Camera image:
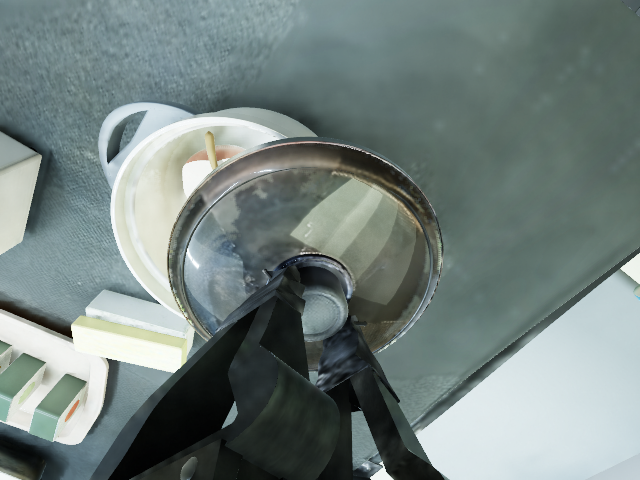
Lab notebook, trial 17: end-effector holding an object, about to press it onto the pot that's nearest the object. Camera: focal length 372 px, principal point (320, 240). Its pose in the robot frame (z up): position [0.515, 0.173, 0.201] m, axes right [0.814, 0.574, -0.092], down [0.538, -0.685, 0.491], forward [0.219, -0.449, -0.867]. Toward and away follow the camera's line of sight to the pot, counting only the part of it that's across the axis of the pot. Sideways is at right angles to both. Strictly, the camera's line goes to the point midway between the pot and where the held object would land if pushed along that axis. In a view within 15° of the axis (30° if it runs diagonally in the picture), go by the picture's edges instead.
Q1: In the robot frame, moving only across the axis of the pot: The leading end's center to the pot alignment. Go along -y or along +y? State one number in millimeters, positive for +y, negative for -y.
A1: -19.3

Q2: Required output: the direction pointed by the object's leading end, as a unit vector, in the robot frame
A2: [-0.14, -0.10, -0.98]

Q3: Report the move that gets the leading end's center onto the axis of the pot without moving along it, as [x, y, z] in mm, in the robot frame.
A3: [-31.9, -19.3, 0.0]

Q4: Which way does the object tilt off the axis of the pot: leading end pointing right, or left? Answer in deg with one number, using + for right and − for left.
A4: -9

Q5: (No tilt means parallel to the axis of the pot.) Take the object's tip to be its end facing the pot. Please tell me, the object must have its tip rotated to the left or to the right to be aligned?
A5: To the right.
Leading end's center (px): (308, 269)
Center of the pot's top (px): (232, 245)
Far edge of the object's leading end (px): (268, 359)
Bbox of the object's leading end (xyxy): [171, 136, 438, 362]
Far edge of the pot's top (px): (205, 329)
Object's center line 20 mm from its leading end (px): (311, 297)
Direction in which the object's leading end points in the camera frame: [-0.09, -0.49, 0.87]
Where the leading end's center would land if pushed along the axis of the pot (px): (311, 253)
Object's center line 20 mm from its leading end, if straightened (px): (302, 297)
